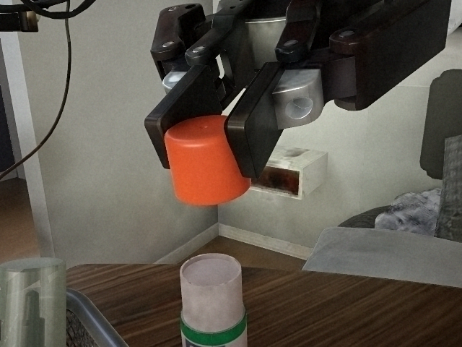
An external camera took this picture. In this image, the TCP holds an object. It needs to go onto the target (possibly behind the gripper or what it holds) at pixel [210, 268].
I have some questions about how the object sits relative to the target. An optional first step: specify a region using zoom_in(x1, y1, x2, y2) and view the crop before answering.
zoom_in(110, 70, 360, 320)
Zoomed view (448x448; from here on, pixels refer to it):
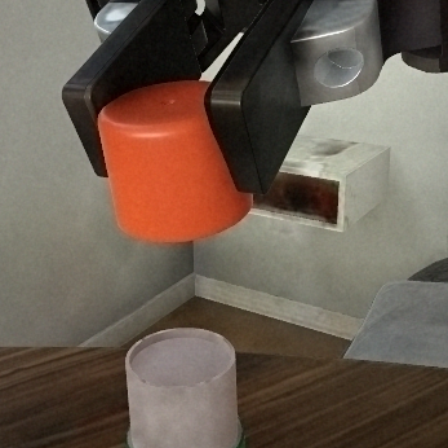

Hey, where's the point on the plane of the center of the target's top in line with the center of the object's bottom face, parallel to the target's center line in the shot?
(193, 364)

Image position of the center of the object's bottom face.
(185, 208)

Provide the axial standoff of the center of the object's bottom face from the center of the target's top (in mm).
34.3 mm

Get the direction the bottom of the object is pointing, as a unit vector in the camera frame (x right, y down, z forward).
[0.13, 0.90, 0.43]

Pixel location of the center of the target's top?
(180, 355)

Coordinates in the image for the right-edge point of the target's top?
(235, 352)

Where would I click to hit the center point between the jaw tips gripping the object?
(159, 144)

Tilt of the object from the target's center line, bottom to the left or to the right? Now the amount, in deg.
Right, 5.7 degrees

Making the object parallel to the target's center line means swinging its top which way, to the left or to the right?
Right

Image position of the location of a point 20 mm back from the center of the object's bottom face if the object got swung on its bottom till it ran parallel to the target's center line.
(179, 105)

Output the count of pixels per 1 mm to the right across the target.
4.7

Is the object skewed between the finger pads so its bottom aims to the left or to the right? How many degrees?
Right, 0.7 degrees

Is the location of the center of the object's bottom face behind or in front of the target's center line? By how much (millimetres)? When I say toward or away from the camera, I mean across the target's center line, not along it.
In front, 3.4 mm

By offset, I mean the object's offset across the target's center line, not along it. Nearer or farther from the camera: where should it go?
farther

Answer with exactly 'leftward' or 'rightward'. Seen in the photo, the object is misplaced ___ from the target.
rightward

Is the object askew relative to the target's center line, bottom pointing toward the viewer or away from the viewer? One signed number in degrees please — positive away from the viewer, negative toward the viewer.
6.6

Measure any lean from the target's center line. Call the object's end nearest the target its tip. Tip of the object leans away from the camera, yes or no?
Yes

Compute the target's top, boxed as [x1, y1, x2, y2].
[125, 327, 235, 388]

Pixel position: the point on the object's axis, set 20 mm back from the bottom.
(169, 109)
